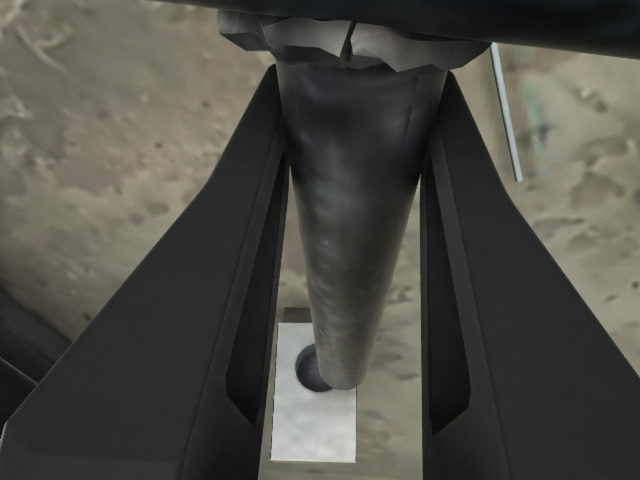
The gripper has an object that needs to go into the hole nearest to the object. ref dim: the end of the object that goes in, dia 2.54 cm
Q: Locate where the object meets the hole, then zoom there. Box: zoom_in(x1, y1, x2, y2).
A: zoom_in(250, 290, 420, 460)
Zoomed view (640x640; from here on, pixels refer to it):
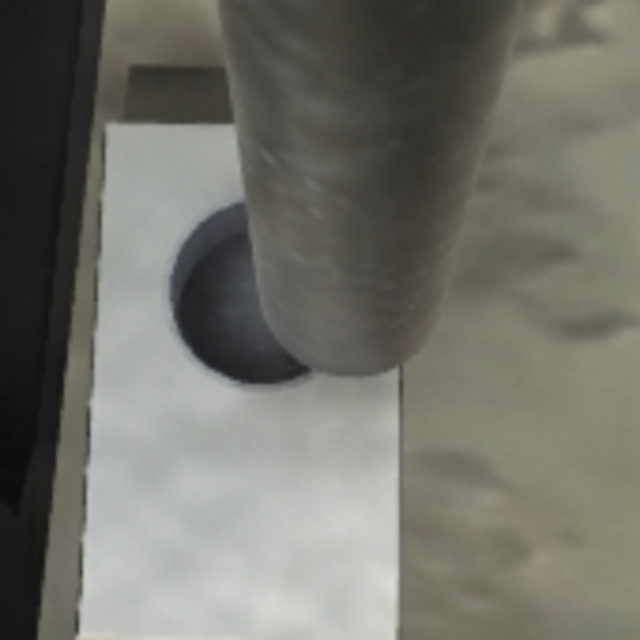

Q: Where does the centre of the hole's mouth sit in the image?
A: (262, 290)

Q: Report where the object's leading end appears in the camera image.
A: (351, 283)

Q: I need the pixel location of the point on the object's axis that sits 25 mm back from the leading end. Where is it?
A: (355, 247)

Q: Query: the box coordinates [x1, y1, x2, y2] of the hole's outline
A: [170, 199, 355, 383]

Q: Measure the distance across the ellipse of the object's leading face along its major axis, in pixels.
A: 189

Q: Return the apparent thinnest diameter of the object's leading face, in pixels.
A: 185

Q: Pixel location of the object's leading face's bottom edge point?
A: (353, 379)

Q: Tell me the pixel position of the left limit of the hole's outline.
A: (169, 291)

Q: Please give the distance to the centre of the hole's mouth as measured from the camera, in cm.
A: 35.5 cm

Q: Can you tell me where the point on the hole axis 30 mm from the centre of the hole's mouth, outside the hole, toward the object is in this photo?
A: (257, 245)

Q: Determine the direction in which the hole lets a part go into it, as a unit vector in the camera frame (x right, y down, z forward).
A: [0.02, 0.37, 0.93]

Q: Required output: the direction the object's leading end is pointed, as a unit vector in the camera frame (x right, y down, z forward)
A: [0.02, 0.36, 0.93]

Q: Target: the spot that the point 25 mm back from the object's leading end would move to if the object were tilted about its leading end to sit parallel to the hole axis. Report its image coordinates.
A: (353, 244)

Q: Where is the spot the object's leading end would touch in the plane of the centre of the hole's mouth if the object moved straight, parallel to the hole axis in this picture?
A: (350, 302)

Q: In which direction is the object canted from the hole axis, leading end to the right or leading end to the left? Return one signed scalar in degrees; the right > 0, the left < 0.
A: 0

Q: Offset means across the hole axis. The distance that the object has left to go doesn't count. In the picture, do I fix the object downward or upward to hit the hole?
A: Fix it upward in the picture.

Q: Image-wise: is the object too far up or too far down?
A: Too far down

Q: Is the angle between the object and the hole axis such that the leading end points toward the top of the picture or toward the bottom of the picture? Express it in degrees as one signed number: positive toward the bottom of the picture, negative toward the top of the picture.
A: -1
